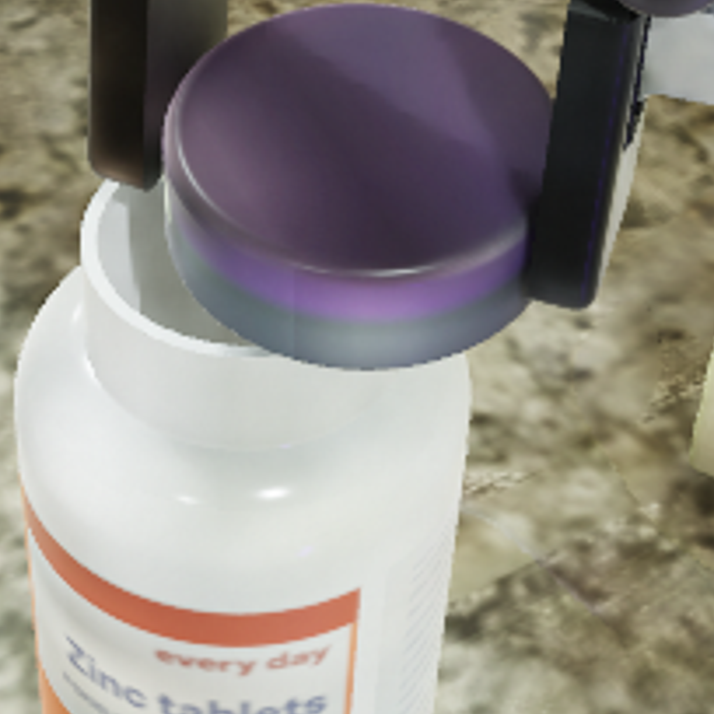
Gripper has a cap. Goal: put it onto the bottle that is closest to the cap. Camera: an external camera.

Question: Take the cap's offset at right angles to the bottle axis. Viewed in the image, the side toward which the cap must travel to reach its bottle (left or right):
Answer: Left
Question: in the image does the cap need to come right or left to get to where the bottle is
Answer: left
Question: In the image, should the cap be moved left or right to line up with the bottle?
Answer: Left
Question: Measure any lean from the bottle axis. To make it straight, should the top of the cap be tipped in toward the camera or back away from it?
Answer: It should be tipped 2.5 degrees back away from the camera.
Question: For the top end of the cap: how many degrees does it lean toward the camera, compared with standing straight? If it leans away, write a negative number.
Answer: +2.5°
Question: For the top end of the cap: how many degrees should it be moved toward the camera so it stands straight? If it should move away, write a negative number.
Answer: -2.5°
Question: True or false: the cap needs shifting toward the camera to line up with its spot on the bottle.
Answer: False
